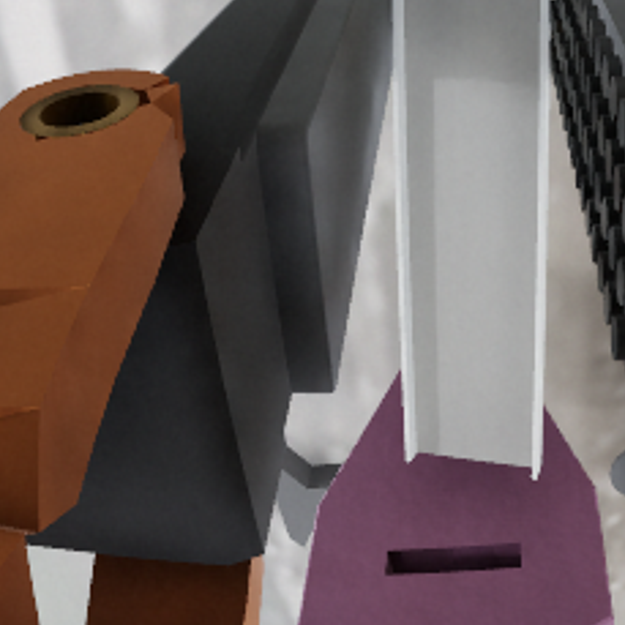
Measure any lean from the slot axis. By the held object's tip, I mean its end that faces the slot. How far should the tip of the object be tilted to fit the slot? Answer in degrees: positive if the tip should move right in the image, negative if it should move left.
+7°
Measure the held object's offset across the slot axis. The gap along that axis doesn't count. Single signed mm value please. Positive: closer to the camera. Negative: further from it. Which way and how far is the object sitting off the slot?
-4.5
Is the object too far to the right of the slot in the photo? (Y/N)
Y
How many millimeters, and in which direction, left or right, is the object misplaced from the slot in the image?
5.5 mm, right
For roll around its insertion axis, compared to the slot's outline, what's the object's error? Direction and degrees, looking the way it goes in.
Clockwise 14°
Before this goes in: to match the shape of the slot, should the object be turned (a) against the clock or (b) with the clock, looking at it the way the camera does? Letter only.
a
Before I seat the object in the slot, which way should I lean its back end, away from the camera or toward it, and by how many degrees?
Toward the camera, by 10 degrees.
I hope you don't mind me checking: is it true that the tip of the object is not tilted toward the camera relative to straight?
No
